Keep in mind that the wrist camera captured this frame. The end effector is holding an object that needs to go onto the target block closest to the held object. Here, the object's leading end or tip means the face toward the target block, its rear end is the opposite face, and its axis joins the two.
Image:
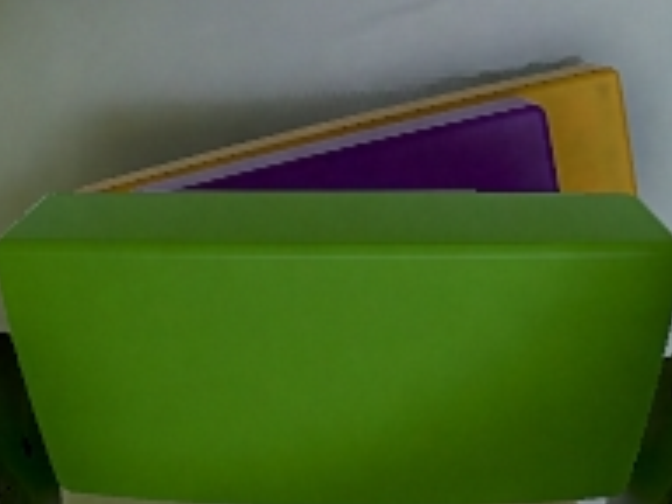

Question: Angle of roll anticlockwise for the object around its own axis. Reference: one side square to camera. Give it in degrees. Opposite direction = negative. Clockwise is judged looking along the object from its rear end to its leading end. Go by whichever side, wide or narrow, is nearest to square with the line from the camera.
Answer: 4
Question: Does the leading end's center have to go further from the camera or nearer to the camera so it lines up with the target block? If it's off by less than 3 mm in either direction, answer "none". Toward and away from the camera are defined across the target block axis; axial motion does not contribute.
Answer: none
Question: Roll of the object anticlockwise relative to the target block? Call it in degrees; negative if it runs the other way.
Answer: -13
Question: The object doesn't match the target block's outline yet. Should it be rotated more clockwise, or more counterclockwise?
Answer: It should be rotated more counterclockwise.
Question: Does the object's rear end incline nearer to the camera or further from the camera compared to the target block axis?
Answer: further
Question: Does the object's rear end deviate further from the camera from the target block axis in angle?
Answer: yes
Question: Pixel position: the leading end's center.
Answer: (339, 323)
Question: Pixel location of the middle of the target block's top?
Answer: (342, 264)
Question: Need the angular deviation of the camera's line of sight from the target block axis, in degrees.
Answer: 19
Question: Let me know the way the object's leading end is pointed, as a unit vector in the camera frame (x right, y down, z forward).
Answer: [-0.01, -0.39, 0.92]
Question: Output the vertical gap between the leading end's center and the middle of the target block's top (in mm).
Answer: 19.5
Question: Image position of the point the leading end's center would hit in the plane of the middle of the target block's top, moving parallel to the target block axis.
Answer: (343, 261)
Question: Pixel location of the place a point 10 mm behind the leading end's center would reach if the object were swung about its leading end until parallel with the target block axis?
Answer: (335, 368)
